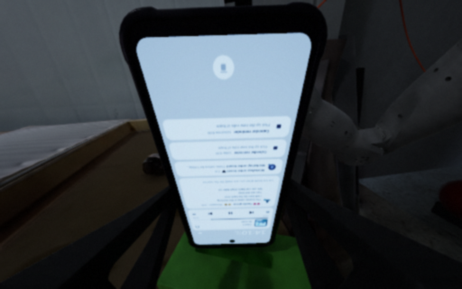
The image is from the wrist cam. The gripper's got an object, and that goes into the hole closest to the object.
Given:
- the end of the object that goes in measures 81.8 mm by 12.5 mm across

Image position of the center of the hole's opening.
(232, 252)
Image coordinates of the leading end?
(232, 242)
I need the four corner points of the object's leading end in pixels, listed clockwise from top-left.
(199, 237), (264, 235), (267, 248), (197, 250)
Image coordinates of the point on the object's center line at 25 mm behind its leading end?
(231, 228)
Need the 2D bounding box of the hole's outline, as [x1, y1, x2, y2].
[194, 239, 273, 269]
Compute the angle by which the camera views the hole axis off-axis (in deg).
31
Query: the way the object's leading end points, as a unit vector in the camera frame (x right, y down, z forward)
[0.03, 0.86, 0.51]
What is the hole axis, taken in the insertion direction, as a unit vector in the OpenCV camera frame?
[0.05, 0.92, 0.38]
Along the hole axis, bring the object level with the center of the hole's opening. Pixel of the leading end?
(233, 254)
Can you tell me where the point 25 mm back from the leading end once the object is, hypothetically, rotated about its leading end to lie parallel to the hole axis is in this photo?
(231, 224)
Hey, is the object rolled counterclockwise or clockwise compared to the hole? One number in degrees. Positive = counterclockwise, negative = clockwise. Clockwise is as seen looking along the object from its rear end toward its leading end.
13
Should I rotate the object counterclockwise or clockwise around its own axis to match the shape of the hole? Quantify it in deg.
13° clockwise
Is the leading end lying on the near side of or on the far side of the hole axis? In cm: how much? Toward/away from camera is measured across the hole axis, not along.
0.17 cm to the near side
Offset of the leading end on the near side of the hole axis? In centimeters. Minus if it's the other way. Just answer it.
0.17
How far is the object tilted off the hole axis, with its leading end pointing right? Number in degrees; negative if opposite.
-1
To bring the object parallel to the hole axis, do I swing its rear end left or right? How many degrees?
1° left
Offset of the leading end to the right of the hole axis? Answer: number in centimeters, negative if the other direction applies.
0.03
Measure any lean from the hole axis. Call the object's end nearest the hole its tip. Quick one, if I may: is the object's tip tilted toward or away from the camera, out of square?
Away
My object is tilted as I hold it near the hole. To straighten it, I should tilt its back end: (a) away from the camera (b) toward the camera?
a
